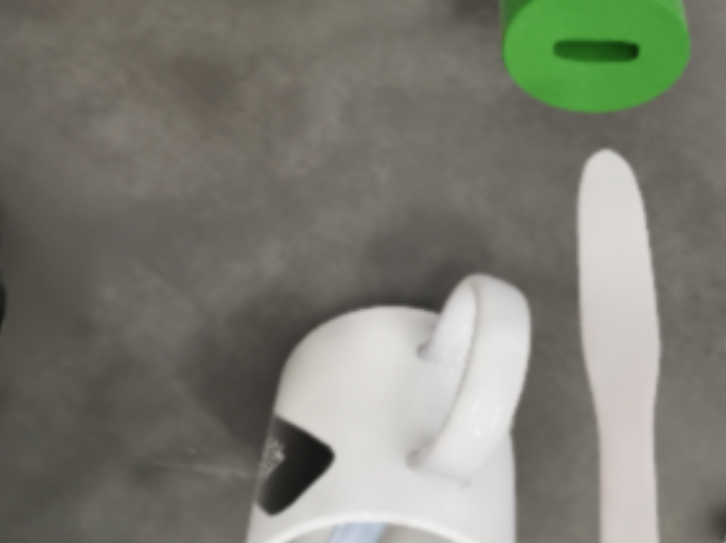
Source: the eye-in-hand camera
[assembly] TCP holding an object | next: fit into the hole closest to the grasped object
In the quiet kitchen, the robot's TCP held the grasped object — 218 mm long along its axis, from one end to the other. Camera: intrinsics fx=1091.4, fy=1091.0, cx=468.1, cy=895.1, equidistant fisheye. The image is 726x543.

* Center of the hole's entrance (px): [596, 51]
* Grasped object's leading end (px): [606, 152]
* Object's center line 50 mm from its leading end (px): [619, 299]
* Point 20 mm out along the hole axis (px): [601, 104]
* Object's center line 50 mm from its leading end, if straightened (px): [621, 323]
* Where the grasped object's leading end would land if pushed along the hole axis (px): [597, 63]
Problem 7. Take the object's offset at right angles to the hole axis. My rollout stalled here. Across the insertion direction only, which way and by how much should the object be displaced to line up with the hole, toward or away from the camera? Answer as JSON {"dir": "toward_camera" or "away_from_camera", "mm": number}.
{"dir": "toward_camera", "mm": 4.3}
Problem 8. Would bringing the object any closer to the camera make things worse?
No
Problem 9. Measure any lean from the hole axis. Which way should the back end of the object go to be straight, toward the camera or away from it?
Away from the camera, by 9°.
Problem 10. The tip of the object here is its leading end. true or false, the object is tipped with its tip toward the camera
false
